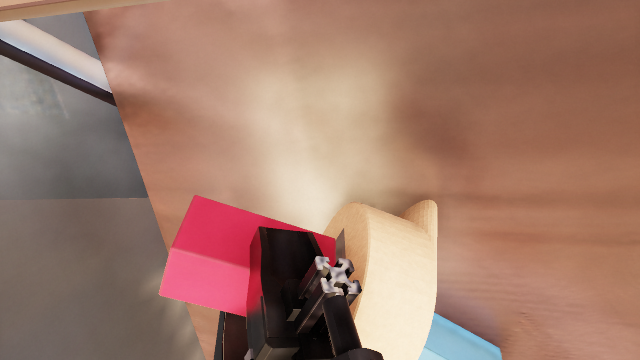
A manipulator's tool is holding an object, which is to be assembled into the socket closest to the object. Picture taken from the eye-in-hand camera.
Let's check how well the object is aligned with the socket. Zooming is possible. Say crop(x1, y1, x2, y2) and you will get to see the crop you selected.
crop(150, 110, 400, 360)
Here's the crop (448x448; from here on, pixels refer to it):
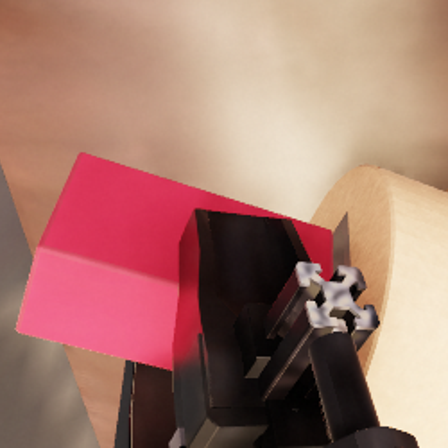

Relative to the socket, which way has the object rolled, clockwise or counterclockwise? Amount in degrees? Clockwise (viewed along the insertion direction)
2 degrees clockwise

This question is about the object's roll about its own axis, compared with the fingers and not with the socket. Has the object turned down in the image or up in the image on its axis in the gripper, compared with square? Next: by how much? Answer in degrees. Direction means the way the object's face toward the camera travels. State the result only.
2 degrees down

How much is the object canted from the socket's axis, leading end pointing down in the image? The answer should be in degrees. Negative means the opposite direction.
-1

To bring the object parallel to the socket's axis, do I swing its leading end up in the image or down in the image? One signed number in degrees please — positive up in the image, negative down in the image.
-1

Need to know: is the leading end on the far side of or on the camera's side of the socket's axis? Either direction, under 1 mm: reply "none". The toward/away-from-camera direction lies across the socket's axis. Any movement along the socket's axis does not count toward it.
Camera's side

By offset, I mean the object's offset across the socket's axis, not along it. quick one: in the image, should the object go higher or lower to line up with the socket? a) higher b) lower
a

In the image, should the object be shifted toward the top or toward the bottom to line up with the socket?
Toward the top
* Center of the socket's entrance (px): (317, 309)
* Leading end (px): (309, 313)
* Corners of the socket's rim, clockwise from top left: (342, 226), (346, 321), (290, 396), (294, 299)
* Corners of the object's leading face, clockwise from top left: (334, 229), (337, 330), (283, 400), (287, 300)
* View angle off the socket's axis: 71 degrees
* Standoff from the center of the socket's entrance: 4.2 mm
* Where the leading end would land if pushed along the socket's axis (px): (325, 318)
